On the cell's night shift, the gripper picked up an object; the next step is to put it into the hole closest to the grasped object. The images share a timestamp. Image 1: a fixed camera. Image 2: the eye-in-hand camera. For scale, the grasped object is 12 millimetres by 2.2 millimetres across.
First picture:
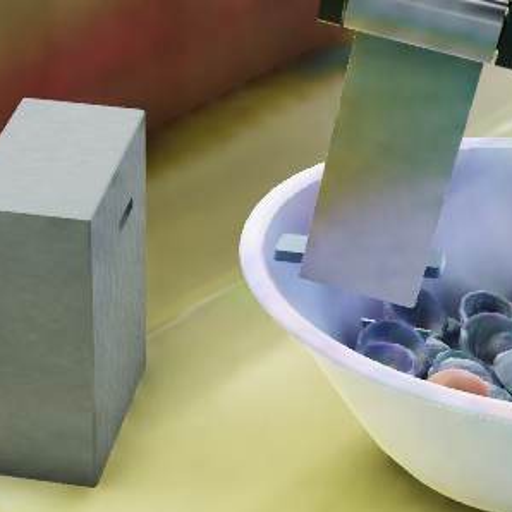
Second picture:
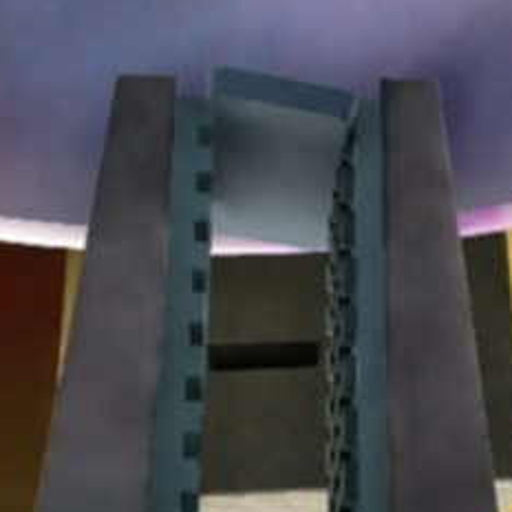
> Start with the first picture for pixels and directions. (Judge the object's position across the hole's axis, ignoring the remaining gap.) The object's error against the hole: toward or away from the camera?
Away
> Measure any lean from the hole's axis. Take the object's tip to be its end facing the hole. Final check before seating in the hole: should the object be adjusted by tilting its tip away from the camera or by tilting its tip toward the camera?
It should be adjusted by tilting its tip 2° toward the camera.
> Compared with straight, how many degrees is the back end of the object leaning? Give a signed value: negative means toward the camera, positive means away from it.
-2°
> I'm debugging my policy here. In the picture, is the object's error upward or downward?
Downward
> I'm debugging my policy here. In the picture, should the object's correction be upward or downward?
Upward
